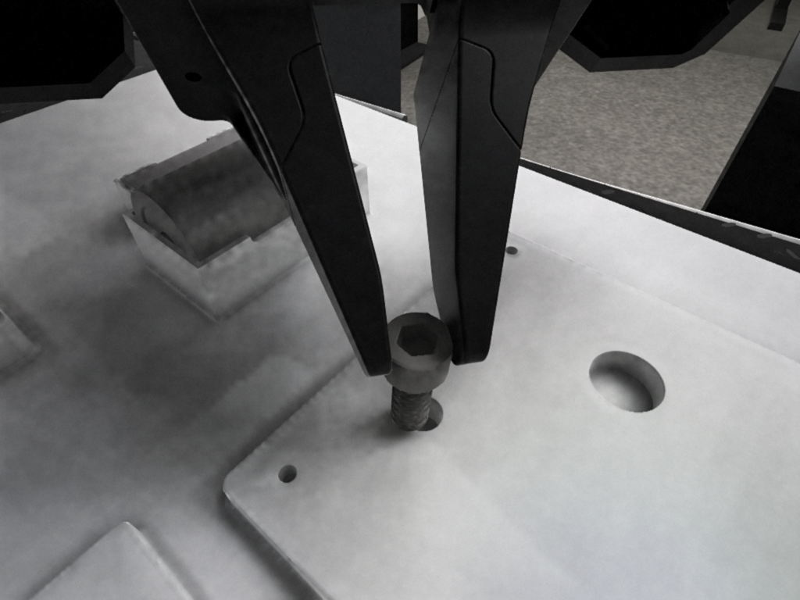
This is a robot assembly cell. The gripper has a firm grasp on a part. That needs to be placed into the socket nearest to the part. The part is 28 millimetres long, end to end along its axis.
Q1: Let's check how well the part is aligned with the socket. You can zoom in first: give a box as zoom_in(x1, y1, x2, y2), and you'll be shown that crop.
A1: zoom_in(310, 290, 490, 470)
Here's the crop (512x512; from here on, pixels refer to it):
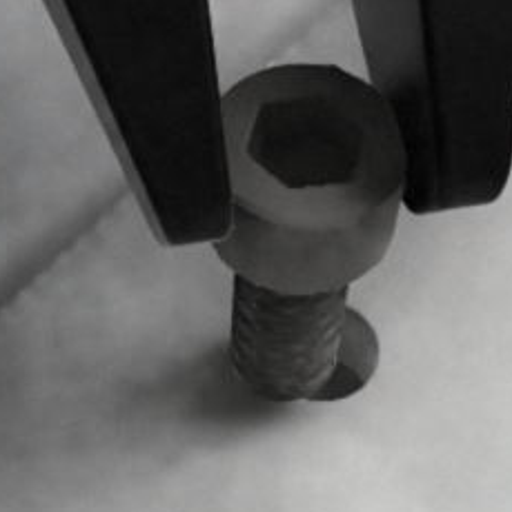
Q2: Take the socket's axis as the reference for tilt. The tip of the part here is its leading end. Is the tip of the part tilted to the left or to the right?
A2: The tip is tilted to the left.
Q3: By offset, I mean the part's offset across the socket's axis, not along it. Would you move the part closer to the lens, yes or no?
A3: No
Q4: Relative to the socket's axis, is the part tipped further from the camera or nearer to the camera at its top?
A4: Nearer
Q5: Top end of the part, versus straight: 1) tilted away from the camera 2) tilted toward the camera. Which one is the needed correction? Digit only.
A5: 1
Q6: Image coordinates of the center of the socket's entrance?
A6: [321, 349]
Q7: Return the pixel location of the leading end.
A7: [282, 355]
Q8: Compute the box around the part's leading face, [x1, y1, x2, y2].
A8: [229, 309, 335, 405]
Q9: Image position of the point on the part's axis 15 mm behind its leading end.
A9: [293, 254]
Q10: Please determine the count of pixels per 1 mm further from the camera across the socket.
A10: 11.1
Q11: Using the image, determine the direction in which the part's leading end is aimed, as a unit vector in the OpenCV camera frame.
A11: [-0.04, 0.65, 0.76]
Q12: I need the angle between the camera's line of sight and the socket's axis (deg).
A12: 30
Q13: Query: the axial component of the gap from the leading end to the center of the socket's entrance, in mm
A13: 3
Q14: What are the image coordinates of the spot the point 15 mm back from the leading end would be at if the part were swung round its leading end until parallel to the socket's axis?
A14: [284, 245]
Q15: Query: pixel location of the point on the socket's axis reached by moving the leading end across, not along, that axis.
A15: [322, 328]
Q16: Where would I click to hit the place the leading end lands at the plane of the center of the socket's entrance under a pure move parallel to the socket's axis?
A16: [282, 376]
